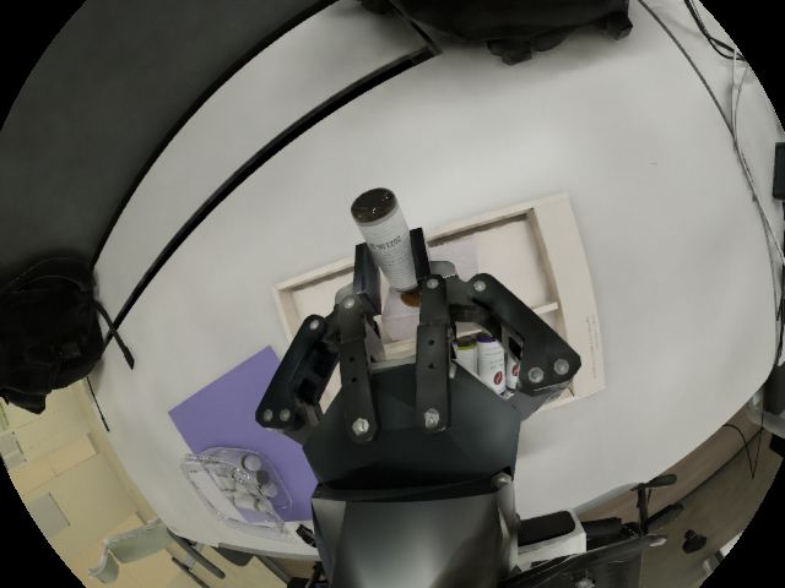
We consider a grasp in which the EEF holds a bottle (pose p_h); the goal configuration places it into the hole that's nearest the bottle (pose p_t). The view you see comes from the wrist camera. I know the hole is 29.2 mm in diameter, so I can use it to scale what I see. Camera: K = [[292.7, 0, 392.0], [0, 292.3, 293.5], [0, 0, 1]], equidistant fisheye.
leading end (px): [410, 284]
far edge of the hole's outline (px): [418, 277]
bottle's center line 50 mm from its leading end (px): [383, 227]
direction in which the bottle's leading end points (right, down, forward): [0.32, 0.57, 0.75]
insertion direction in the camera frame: [0.36, 0.72, 0.59]
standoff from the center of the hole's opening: 6 mm
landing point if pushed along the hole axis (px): [413, 291]

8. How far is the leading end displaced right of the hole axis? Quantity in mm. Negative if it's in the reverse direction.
-7

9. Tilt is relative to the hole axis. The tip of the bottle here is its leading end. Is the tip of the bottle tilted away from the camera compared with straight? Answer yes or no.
yes

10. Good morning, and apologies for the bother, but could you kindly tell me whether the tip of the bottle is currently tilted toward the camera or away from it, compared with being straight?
Away

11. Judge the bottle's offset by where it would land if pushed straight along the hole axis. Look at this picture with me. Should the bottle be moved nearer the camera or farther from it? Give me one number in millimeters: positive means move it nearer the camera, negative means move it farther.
+3 mm

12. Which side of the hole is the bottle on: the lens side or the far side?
the far side
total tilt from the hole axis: 13.2°
